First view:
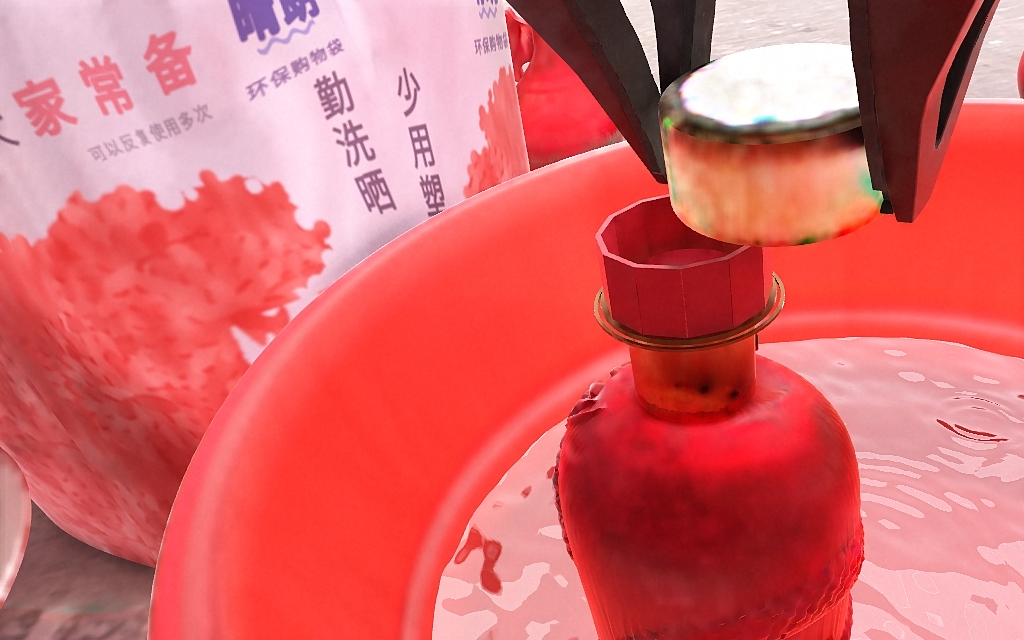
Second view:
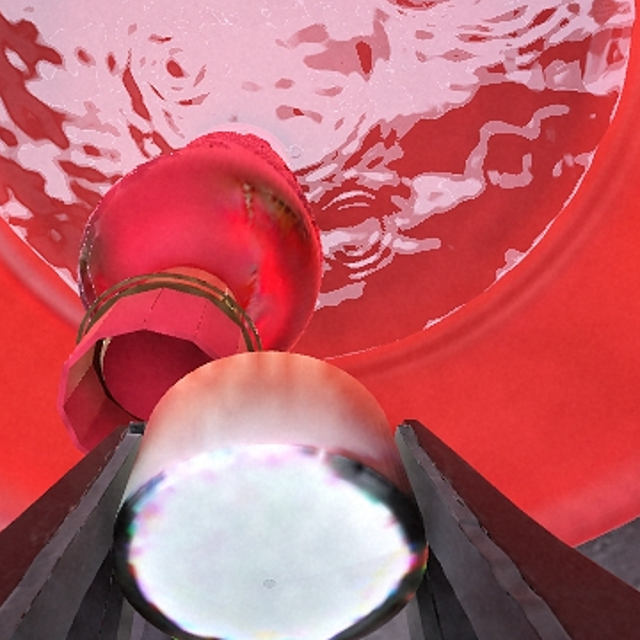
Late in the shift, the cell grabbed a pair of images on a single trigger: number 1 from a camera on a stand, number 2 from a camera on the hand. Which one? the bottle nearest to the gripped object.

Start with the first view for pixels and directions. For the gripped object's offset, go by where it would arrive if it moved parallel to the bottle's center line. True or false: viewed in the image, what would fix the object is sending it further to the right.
False

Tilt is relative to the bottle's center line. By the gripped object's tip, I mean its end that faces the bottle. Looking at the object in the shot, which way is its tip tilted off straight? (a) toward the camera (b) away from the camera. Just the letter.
b

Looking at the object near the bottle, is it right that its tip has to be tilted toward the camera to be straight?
Yes

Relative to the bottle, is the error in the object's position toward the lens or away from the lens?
Toward the lens

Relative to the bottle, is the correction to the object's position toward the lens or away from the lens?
Away from the lens
